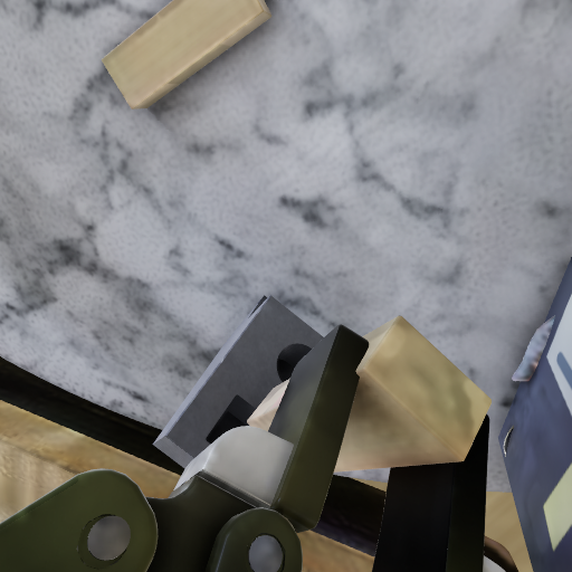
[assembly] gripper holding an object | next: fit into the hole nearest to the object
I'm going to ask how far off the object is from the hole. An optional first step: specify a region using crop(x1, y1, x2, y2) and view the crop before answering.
crop(160, 242, 490, 572)
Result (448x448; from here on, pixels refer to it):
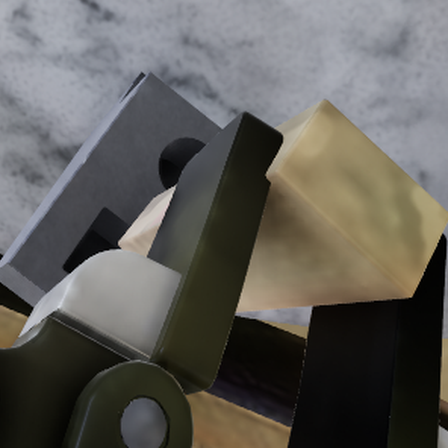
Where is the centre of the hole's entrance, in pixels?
(127, 269)
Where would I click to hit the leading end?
(173, 255)
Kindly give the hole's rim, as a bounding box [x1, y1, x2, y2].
[61, 205, 188, 336]
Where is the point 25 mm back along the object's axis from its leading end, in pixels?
(218, 241)
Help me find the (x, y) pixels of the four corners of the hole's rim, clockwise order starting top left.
(104, 205), (188, 271), (150, 336), (61, 268)
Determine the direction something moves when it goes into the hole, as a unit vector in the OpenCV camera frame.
[-0.36, 0.37, 0.85]
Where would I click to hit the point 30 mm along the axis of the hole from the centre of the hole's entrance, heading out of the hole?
(167, 257)
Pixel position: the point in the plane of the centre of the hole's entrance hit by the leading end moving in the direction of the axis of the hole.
(136, 266)
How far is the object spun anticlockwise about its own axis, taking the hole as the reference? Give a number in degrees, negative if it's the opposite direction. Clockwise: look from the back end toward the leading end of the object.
-5
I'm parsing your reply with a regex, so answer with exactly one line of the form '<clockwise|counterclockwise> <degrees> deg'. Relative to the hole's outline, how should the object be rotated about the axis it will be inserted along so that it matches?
counterclockwise 5 deg
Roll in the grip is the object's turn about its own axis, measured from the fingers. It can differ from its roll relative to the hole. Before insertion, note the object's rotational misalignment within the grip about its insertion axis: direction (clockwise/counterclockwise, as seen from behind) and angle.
Clockwise, 12°
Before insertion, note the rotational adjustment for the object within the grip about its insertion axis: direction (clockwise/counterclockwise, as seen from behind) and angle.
Counterclockwise, 12°
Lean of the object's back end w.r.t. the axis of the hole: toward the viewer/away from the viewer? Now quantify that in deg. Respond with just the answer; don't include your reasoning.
Toward, 1 degree
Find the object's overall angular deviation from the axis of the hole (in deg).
1 degree
